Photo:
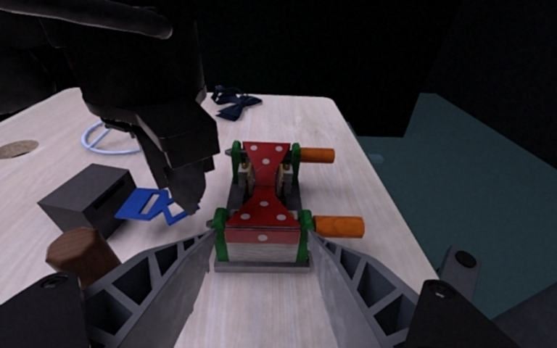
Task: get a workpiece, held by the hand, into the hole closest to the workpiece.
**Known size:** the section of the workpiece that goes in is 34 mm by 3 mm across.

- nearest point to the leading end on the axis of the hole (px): [128, 197]
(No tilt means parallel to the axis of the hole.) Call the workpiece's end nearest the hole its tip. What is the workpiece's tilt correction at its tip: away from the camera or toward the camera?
The tip needs 7° toward the camera.
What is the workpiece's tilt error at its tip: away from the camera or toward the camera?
The tip is off by 7° away from the camera.
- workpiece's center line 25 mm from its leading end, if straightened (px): [151, 206]
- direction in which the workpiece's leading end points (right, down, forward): [-0.98, -0.04, 0.20]
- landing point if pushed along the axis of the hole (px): [108, 198]
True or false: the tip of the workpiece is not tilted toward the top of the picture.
True
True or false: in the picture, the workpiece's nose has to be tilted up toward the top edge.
True
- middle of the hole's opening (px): [110, 193]
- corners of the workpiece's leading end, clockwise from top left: [136, 187], [138, 189], [116, 218], [114, 216]
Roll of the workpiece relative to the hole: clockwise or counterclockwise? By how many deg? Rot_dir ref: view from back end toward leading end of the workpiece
8 degrees counterclockwise
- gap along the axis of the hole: 18.6 mm
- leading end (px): [126, 202]
